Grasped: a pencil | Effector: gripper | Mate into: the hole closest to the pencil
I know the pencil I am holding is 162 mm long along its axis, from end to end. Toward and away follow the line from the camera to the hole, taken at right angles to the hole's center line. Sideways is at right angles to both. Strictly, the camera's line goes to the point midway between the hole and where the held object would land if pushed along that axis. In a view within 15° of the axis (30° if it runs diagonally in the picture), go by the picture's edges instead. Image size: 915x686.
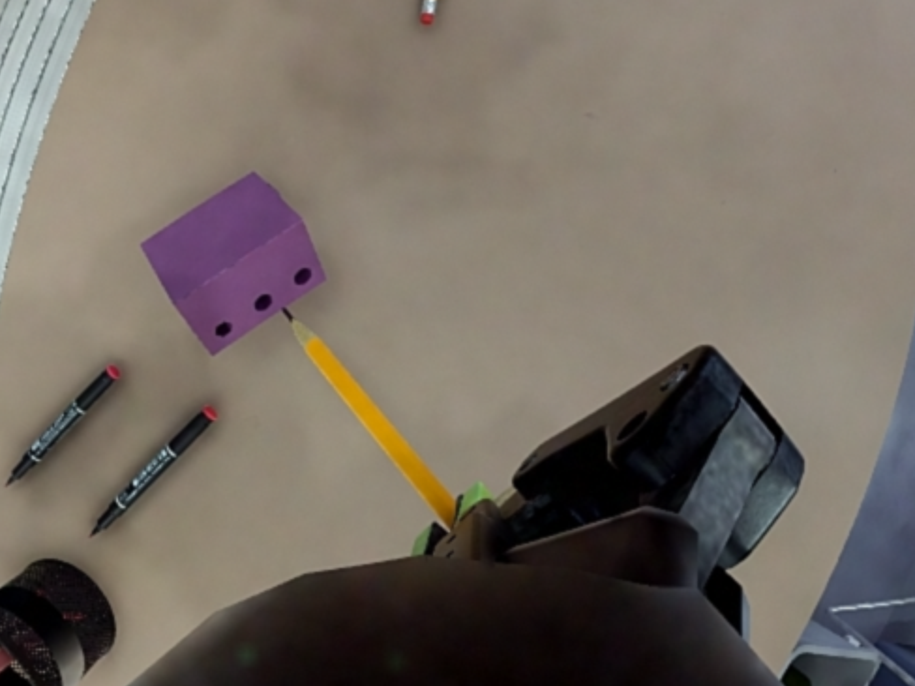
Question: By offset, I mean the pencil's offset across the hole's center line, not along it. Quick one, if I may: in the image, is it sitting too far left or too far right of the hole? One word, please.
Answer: right
